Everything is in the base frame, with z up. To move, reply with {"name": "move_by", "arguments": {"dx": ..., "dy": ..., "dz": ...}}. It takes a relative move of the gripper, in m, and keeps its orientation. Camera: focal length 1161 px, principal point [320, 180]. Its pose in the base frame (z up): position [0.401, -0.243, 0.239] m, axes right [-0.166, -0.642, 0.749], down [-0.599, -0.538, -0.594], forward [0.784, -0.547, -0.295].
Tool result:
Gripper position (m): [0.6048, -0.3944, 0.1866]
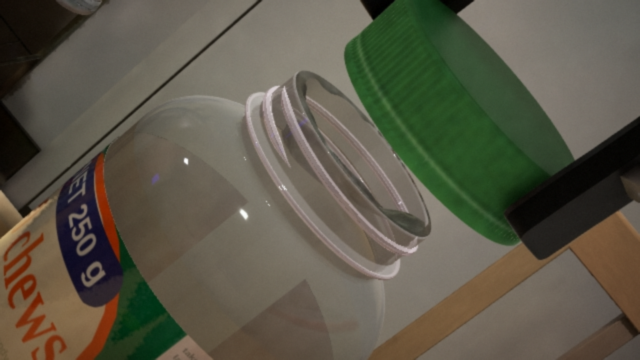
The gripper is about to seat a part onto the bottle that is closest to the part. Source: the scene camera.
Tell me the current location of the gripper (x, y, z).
[0.6048, -0.3944, 0.1866]
